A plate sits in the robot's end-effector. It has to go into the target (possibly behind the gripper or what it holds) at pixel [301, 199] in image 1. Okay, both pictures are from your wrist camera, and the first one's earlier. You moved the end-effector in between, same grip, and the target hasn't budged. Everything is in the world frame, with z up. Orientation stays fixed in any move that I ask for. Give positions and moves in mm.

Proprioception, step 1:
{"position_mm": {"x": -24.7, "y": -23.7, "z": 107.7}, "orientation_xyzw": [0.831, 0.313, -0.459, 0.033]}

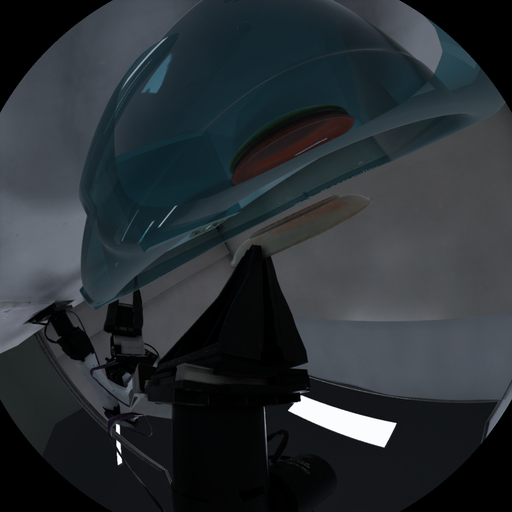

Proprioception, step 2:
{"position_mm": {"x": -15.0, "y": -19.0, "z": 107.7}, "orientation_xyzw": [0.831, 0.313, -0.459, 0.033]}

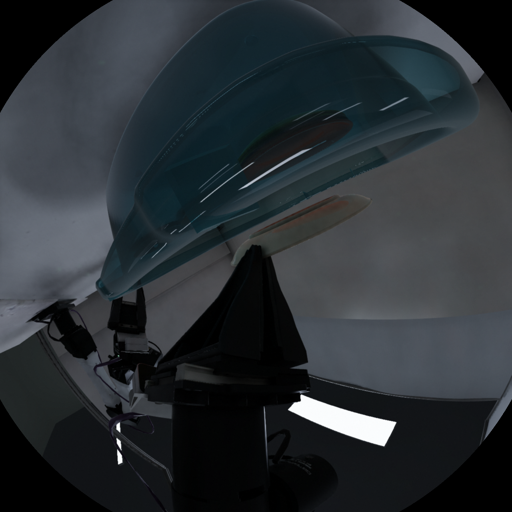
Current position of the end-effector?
{"x": -15.0, "y": -19.0, "z": 107.7}
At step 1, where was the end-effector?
{"x": -24.7, "y": -23.7, "z": 107.7}
